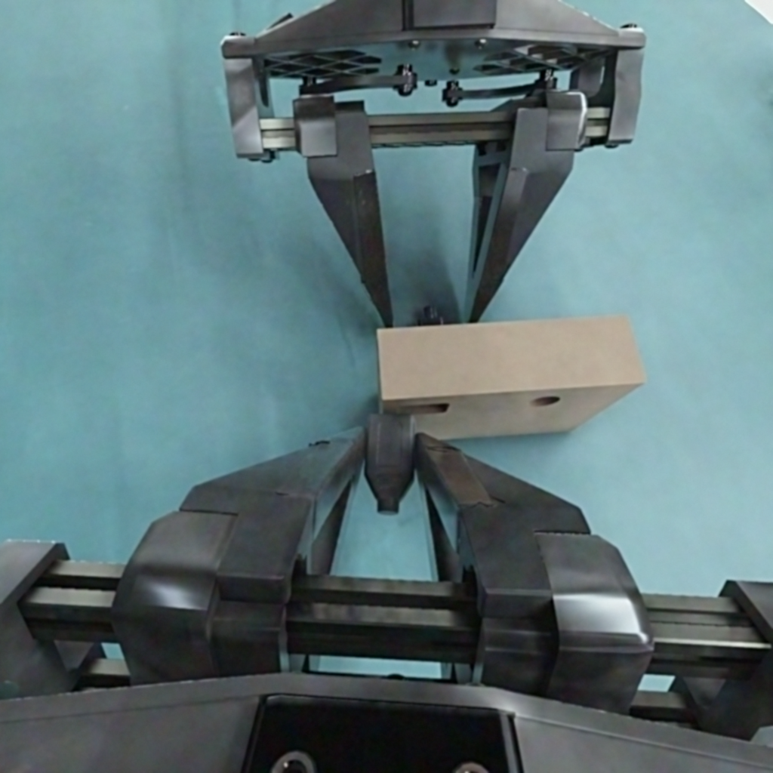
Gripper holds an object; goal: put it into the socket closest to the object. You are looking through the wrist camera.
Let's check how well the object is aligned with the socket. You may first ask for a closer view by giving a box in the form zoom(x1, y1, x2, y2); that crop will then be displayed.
zoom(300, 320, 510, 530)
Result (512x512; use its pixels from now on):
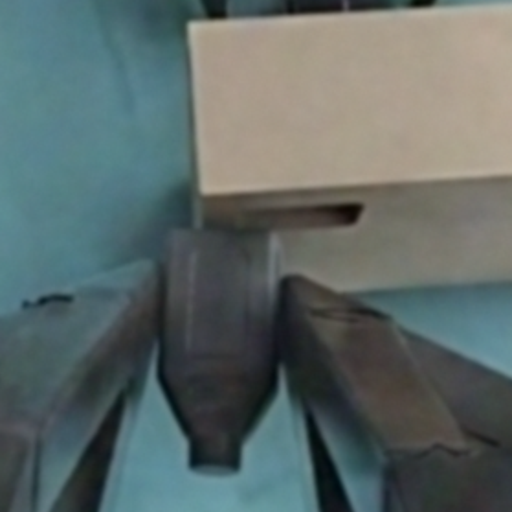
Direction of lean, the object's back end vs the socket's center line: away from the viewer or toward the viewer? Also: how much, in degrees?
7.3° toward
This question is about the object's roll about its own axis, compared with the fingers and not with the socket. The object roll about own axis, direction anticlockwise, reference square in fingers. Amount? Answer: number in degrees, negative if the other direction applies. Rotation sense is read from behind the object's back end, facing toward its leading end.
5.7
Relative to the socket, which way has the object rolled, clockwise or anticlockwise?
anticlockwise
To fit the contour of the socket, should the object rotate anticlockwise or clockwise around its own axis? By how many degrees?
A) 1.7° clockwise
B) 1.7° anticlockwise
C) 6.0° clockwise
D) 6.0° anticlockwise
C
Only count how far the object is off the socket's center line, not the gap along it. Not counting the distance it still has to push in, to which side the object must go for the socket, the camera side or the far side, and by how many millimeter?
To the camera side, 2.8 mm.
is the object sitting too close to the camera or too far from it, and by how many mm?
too far from the camera, 2.8 mm
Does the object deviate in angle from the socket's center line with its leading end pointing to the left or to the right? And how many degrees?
6.4° right
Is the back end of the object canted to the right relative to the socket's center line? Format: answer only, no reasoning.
no
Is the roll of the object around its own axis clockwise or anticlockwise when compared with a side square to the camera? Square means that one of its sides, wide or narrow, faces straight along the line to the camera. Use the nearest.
anticlockwise
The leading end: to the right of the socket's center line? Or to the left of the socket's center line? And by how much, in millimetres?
11.3 mm left
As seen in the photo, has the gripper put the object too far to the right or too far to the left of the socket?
It has put it too far to the left.
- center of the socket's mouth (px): (297, 218)
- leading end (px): (225, 238)
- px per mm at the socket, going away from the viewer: 2.0
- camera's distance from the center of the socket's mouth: 16.8 cm
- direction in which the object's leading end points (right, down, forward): [0.05, -0.89, 0.46]
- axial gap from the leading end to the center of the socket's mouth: 1.3 mm
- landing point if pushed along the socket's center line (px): (224, 230)
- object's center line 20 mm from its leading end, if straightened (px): (235, 369)
